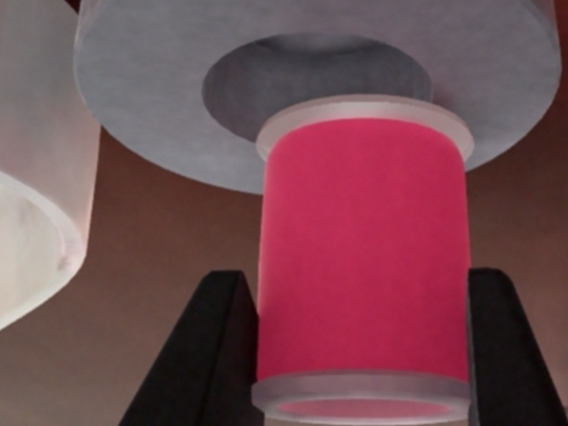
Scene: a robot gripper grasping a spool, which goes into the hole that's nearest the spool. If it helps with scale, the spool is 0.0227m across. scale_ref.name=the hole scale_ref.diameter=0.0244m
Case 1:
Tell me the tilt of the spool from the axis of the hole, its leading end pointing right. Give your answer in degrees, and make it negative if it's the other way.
1

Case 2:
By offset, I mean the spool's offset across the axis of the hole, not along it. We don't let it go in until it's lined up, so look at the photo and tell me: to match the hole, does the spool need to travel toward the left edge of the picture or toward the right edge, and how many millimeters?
Toward the left edge, 4.9 mm

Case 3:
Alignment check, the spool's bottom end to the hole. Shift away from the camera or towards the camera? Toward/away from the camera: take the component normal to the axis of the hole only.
Towards

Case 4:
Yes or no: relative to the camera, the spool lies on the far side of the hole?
Yes

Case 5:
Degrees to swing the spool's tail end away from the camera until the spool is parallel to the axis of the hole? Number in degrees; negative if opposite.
-5

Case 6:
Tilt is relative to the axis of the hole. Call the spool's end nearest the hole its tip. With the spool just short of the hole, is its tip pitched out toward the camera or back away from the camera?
Out toward the camera
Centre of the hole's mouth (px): x=317, y=98
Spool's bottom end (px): x=364, y=140
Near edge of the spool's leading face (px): x=366, y=92
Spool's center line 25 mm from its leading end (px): x=364, y=381
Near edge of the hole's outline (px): x=314, y=31
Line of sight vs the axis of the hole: 59 degrees
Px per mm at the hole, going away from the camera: 4.9
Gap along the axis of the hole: 4.3 mm
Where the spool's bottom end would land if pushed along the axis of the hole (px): x=363, y=105
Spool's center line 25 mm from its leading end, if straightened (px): x=369, y=376
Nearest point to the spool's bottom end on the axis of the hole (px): x=317, y=134
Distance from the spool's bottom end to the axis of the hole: 5.2 mm
